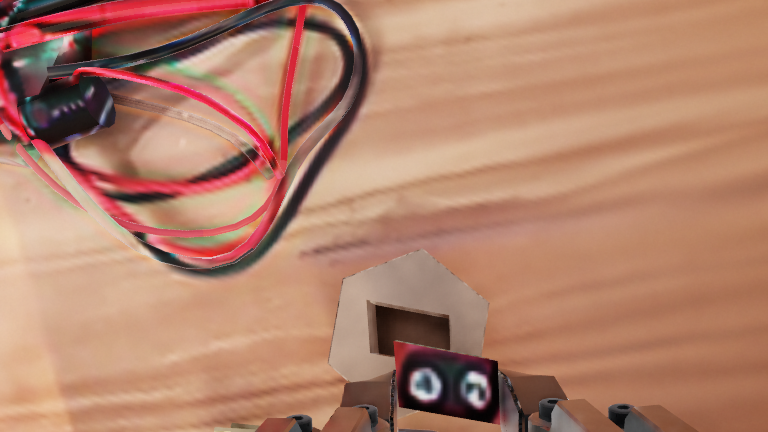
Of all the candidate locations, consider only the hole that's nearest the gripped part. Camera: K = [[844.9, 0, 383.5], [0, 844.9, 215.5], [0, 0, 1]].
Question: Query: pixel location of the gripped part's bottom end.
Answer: (439, 374)

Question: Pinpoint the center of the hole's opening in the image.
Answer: (408, 333)

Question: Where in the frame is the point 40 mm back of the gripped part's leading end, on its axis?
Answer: (445, 381)

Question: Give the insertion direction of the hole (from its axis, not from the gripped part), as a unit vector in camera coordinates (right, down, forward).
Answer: [0.09, 0.16, 0.98]

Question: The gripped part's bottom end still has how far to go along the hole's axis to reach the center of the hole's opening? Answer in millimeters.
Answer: Unclear when looking along the axis: probably 0 to 26 mm. A side view would help.

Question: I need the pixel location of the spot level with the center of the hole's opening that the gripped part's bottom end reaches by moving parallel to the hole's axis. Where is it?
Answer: (440, 373)

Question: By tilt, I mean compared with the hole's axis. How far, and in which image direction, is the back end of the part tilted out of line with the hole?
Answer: 4° to the right

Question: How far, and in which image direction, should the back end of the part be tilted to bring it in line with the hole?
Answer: 4° to the left

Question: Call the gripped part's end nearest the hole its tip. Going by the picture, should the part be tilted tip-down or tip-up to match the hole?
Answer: tip-down

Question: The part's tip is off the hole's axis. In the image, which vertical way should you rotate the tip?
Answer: Down

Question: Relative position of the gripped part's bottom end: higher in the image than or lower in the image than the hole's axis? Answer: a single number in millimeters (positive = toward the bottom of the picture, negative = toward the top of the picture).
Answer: 12.7
